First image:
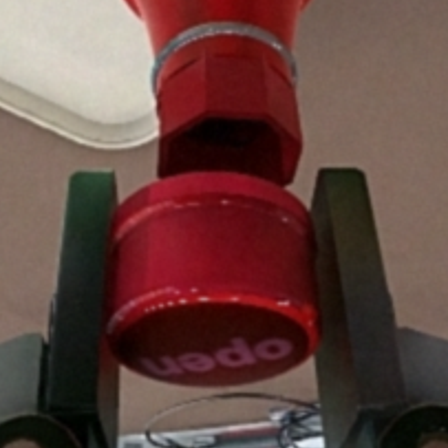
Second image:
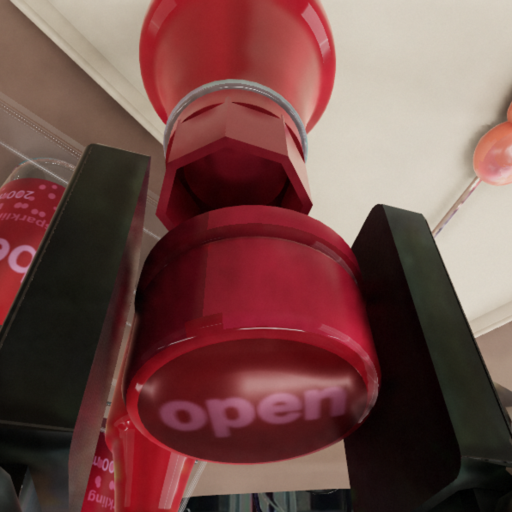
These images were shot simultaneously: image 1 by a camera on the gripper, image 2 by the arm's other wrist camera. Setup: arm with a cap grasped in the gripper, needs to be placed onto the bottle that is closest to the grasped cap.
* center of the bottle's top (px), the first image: (228, 162)
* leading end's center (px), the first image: (211, 239)
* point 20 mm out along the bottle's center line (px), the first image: (234, 269)
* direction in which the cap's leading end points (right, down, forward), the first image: [-0.05, -0.77, 0.64]
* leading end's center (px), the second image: (253, 295)
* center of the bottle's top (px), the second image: (234, 209)
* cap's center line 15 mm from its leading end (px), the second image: (255, 391)
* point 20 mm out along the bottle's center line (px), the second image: (231, 300)
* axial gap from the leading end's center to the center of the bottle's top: 1.63 cm
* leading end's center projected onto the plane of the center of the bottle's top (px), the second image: (252, 224)
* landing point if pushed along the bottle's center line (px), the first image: (208, 153)
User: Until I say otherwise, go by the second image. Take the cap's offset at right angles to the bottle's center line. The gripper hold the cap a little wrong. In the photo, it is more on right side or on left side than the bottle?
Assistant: Right side
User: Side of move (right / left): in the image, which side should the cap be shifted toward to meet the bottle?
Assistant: Left
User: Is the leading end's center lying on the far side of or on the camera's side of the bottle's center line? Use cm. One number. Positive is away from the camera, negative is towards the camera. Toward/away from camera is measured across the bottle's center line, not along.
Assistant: 0.27
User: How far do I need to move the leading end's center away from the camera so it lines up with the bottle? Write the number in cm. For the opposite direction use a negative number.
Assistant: -0.27
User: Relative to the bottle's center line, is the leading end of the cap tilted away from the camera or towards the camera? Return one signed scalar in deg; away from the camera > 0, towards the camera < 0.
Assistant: -1
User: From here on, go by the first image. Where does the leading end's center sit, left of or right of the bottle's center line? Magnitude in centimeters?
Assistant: left, 0.31 cm
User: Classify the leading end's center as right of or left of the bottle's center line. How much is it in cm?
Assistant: left, 0.31 cm
